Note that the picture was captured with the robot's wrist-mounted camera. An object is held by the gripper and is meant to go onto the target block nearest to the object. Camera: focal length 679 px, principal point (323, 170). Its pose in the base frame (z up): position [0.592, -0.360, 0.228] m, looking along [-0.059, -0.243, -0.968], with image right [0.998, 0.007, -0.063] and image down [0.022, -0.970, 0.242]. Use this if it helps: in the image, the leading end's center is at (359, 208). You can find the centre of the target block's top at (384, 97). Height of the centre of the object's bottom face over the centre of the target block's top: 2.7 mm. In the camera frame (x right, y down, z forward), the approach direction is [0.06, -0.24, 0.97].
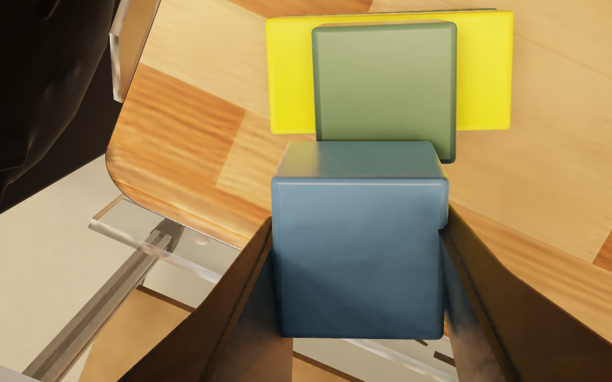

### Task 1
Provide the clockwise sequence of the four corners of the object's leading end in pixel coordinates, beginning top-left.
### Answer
(287, 140), (432, 140), (428, 274), (291, 272)
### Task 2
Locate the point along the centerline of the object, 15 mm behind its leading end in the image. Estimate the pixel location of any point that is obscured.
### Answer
(359, 233)
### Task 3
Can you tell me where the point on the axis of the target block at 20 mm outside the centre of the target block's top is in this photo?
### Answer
(387, 113)
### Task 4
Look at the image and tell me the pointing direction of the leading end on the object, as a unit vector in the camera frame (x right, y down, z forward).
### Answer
[0.05, -0.26, 0.96]
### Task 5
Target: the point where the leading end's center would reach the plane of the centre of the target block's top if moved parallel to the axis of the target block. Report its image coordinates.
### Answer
(359, 204)
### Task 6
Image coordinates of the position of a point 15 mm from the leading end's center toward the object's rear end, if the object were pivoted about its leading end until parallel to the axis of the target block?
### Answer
(358, 232)
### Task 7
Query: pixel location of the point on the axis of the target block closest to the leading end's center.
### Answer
(385, 99)
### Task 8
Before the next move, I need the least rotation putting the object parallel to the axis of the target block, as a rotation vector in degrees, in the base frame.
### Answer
[-1, -1, 0]
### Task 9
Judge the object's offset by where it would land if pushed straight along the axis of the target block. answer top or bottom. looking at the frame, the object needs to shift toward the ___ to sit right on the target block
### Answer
top
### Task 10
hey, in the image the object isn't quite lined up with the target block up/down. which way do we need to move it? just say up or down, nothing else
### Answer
up
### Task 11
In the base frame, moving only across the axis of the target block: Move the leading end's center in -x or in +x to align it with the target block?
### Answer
+x
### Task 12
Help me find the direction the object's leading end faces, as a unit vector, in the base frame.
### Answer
[-0.01, 0.02, -1.00]
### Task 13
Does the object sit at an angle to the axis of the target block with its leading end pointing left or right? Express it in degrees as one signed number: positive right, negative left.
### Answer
-1
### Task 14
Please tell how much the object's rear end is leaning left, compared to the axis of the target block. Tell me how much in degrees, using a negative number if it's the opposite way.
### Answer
-1
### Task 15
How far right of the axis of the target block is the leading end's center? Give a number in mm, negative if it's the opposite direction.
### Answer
-4.9
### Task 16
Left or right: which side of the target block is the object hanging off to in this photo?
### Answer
left
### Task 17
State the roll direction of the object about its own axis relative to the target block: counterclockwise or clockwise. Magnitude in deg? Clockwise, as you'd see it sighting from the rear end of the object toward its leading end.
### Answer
2° clockwise
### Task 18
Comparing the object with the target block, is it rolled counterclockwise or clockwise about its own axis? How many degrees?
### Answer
2° clockwise
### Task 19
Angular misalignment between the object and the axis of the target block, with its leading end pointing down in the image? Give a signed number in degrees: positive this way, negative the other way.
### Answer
-1
